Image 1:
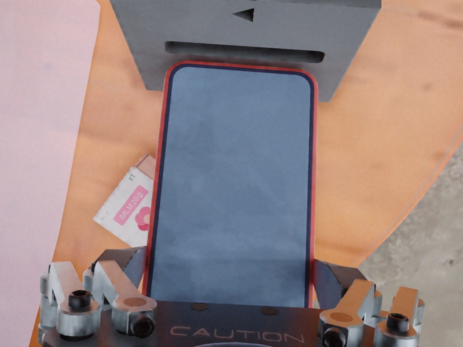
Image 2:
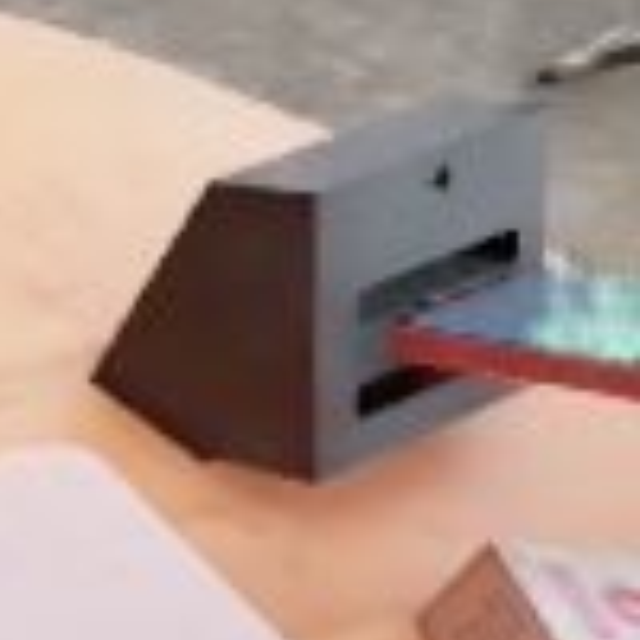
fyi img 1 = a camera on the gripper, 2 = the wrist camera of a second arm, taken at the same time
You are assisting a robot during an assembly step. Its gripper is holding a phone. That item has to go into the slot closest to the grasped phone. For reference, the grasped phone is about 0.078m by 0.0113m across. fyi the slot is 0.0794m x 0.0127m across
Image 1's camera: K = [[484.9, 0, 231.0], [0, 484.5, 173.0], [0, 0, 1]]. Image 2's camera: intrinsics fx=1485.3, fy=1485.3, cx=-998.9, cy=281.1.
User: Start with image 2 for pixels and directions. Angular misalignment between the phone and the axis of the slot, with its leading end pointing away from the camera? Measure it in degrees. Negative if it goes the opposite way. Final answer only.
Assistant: 0
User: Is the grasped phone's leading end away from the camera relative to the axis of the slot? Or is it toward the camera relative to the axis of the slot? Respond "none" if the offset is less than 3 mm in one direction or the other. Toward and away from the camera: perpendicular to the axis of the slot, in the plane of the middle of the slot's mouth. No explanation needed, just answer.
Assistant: Away
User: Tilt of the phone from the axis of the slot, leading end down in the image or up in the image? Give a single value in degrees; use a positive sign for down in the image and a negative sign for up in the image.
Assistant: +1
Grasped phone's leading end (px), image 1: [242, 67]
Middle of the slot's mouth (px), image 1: [243, 52]
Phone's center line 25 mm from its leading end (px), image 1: [239, 113]
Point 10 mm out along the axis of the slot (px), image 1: [242, 70]
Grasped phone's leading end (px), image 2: [449, 308]
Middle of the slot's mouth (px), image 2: [439, 275]
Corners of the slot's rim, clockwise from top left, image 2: [357, 291], [519, 225], [517, 260], [357, 327]
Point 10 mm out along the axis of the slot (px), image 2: [476, 280]
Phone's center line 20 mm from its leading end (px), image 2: [525, 320]
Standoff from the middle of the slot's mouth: 2.9 mm
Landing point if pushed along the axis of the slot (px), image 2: [438, 306]
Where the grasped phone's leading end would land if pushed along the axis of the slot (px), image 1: [243, 62]
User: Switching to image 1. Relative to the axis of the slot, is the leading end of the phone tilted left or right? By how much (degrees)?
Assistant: 0°
